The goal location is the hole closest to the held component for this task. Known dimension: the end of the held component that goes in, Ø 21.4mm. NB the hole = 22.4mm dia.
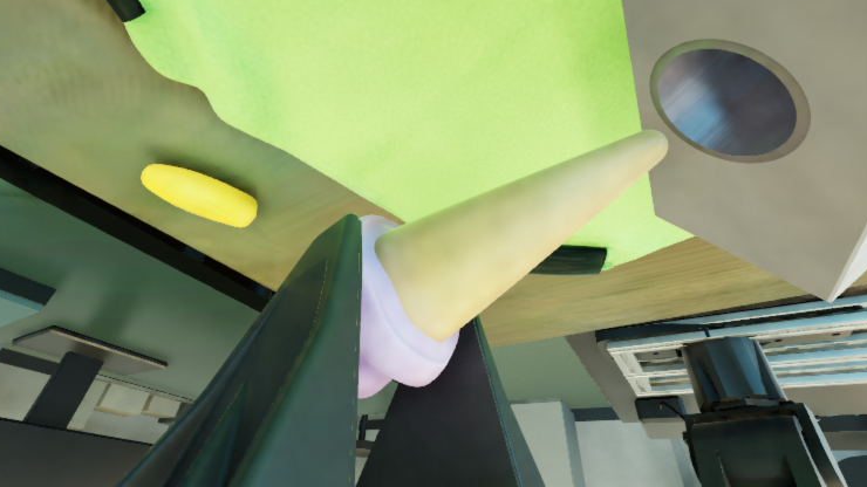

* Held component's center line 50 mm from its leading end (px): (437, 270)
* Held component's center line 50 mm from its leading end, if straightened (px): (451, 334)
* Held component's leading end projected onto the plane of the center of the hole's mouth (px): (708, 97)
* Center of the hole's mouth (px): (717, 106)
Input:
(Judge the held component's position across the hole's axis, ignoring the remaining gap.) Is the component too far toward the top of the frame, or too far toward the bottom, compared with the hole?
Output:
Too far toward the top
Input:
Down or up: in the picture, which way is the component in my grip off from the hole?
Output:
up
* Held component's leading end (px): (665, 137)
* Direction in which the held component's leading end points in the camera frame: [0.77, -0.50, -0.40]
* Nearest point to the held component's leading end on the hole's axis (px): (674, 146)
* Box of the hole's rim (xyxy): [657, 49, 796, 155]
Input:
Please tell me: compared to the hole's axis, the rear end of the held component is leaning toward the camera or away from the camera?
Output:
Away
